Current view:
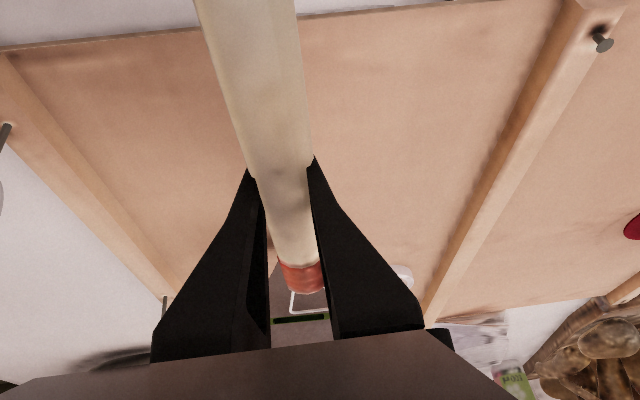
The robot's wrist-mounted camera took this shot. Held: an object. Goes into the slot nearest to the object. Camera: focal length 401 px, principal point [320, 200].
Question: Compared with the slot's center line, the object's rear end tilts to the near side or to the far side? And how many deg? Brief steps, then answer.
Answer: If it were straight, the object would be seen about 20° from end-on
It's seen about 20° from end-on
Its rear end leans 20 - 20 = 0°
Answer: 0 degrees
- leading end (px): [314, 311]
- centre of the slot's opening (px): [298, 318]
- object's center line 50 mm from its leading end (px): [308, 281]
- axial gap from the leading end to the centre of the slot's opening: 6.5 mm
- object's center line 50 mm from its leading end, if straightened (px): [308, 281]
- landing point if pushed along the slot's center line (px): [315, 314]
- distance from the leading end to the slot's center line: 11.9 mm
